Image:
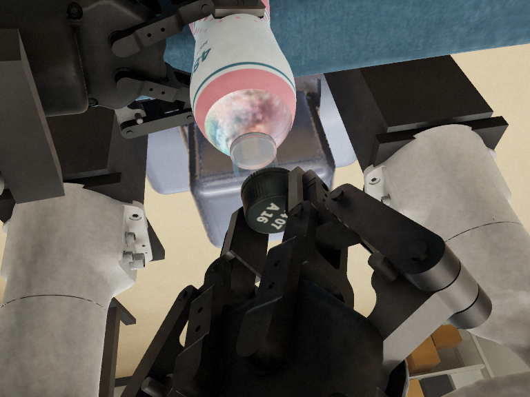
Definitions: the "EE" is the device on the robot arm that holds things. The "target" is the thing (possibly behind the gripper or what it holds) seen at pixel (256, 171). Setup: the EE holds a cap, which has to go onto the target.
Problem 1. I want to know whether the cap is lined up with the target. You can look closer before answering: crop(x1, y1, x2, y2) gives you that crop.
crop(210, 130, 320, 240)
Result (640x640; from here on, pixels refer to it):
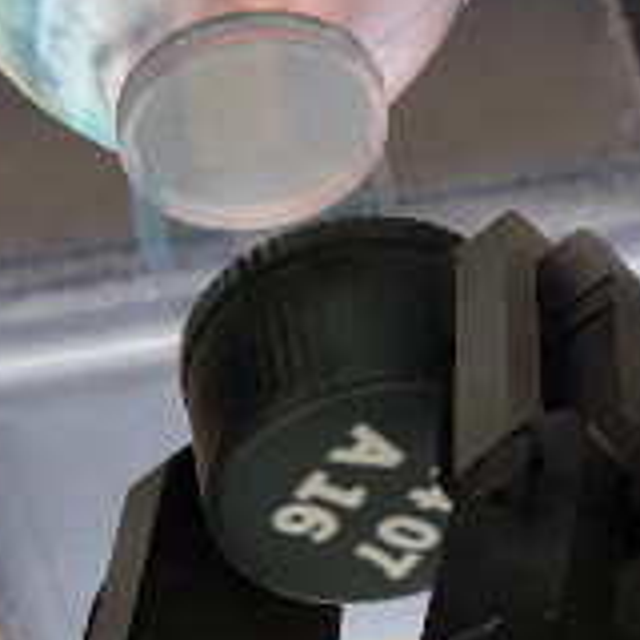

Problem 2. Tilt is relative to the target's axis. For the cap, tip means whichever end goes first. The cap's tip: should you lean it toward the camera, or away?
toward

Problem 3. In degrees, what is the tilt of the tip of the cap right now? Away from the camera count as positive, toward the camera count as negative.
+6.1°
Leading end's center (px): [349, 344]
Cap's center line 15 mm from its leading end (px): [376, 467]
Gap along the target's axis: 1.38 cm
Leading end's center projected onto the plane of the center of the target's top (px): [327, 230]

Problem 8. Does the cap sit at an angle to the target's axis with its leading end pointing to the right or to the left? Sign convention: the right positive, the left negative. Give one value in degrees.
-1.0
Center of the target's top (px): [272, 243]

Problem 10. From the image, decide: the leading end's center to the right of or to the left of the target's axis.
Right
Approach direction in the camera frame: [-0.14, -0.79, 0.60]
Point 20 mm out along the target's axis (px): [301, 412]
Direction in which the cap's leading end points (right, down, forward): [-0.15, -0.72, 0.68]
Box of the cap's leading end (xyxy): [177, 213, 517, 461]
